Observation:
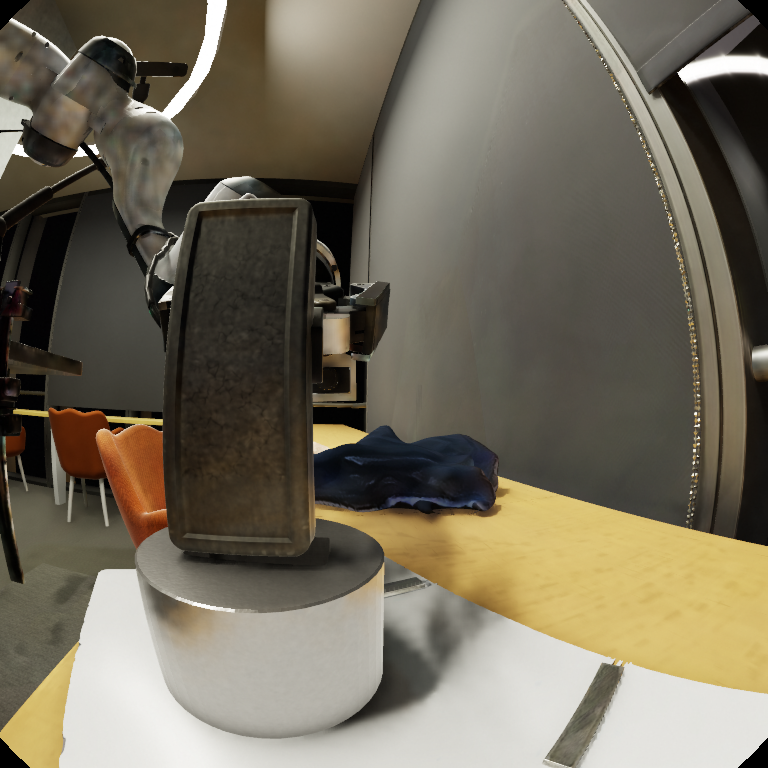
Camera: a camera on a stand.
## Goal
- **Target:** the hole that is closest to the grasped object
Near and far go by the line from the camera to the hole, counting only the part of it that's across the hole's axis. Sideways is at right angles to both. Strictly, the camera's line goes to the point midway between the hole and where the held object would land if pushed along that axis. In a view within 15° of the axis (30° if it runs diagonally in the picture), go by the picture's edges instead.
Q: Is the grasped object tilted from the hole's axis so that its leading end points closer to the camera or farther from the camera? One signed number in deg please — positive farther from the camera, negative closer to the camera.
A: -2
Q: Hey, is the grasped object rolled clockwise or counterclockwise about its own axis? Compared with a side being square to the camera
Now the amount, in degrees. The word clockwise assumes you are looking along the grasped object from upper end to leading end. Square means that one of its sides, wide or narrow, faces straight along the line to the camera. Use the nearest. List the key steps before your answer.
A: Across its leading end, its midline runs from (188, 542) to (308, 547)
Square to the camera, that would run from (184, 547) to (307, 542)
So it's rolled about 14° clockwise
Answer: Clockwise, 14°
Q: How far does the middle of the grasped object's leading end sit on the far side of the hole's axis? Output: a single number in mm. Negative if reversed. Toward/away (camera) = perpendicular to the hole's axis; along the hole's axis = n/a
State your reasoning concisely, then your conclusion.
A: Leading end at (245, 546), hole at (258, 547)
Gap along the axis ≈ 2.1 mm
Pushed straight in, it lands at (246, 551)
Its miss has a component of 3.8 px closer to the camera
Scale that way ≈ 0.97 px/mm
Offset = 3.8 / 0.97 = 3.9 mm
Answer: -3.9
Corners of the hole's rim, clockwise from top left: (178, 553), (204, 529), (330, 537), (329, 565)
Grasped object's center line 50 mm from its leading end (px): (239, 410)
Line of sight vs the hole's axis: 68°
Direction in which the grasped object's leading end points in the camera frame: [0.02, 0.99, -0.11]
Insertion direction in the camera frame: [-0.01, 1.00, -0.08]
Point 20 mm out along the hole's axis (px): (256, 497)
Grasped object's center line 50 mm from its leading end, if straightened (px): (242, 410)
